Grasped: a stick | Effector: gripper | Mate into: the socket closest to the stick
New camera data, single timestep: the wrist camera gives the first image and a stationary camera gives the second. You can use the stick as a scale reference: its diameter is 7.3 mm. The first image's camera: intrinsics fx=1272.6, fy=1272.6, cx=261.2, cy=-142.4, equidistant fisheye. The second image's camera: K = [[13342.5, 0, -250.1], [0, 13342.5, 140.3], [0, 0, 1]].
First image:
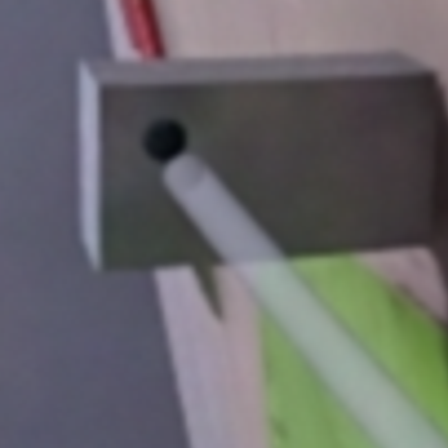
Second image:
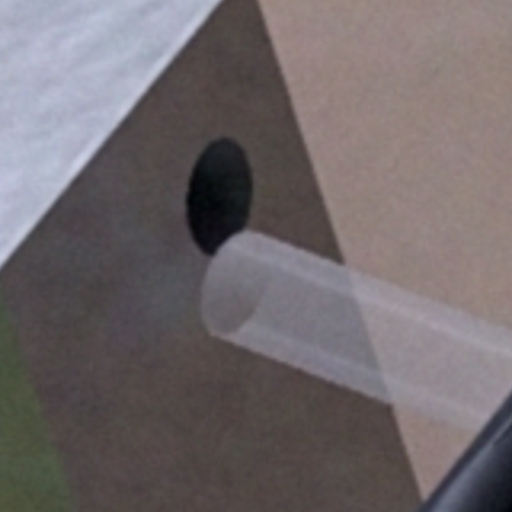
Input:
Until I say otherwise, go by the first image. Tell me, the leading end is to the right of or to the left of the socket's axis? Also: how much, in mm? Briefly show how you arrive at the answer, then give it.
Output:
Leading end at [185, 174], socket at [165, 140]
Gap along the axis ≈ 3.4 mm
Pushed straight in, it lands at [181, 168]
Its miss has a component of 15.7 px to the right
Scale that way ≈ 5.64 px/mm
Offset = 15.7 / 5.64 = 2.8 mm
Answer: Right, 2.8 mm

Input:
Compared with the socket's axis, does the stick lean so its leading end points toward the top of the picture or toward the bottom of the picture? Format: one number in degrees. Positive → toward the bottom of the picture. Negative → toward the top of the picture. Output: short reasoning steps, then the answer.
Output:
Leading end at [185, 174]
50 mm back along its center line: [304, 318]
If it were straight, that would be at [261, 274]
The difference has a component of 50.7 px toward the bottom of the picture
At about 6.63 px/mm, that's 50.7 / 6.63 = 7.6 mm
Its tail end leans asin(7.6 / 50) = 9° that way, so its leading end points toward the top of the picture
Answer: -9

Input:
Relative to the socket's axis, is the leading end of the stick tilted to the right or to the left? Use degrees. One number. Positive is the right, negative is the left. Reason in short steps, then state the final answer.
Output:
Leading end at [185, 174]
50 mm back along its center line: [304, 318]
If it were straight, that would be at [261, 274]
The difference has a component of 45.6 px to the right
At about 7.05 px/mm, that's 45.6 / 7.05 = 6.5 mm
Its tail end leans asin(6.5 / 50) = 7° that way, so its leading end points to the left
Answer: -7

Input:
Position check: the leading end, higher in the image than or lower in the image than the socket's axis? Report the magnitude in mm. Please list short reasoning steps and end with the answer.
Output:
Leading end at [185, 174], socket at [165, 140]
Gap along the axis ≈ 3.4 mm
Pushed straight in, it lands at [181, 168]
Its miss has a component of 29.0 px toward the bottom of the picture
Scale that way ≈ 5.49 px/mm
Offset = 29.0 / 5.49 = 5.3 mm
Answer: Lower, 5.3 mm
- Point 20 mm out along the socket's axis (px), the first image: [189, 172]
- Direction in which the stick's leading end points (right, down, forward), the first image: [-0.38, -0.19, 0.90]
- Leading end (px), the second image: [235, 283]
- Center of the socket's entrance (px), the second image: [219, 197]
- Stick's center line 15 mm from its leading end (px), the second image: [411, 352]
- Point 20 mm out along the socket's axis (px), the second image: [471, 228]
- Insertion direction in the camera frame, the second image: [-0.81, -0.10, 0.58]
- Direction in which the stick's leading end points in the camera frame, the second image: [-0.75, -0.29, 0.59]
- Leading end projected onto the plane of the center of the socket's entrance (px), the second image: [192, 278]
